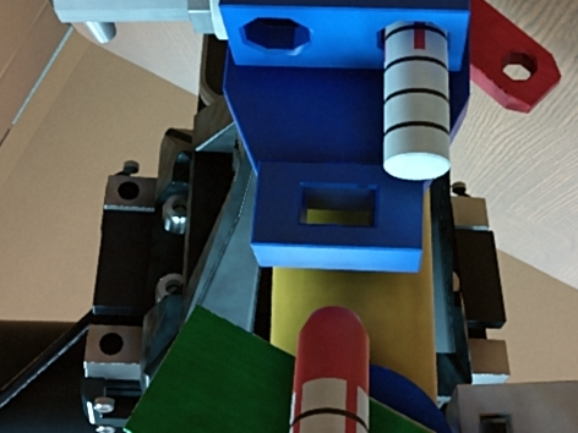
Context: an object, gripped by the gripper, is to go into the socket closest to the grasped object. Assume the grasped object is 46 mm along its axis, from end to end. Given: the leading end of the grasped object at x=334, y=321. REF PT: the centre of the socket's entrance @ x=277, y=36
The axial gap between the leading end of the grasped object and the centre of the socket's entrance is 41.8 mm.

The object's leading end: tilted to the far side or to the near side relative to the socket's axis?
far side
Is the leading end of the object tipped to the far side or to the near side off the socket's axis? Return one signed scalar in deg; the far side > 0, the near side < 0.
+26.8
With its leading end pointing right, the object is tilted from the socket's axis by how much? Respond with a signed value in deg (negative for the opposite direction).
+1.5
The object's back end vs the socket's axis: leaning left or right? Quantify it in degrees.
left, 1.5°
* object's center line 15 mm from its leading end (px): x=329, y=423
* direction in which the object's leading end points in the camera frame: [0.03, -0.64, 0.77]
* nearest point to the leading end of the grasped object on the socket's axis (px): x=256, y=319
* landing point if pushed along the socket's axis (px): x=345, y=38
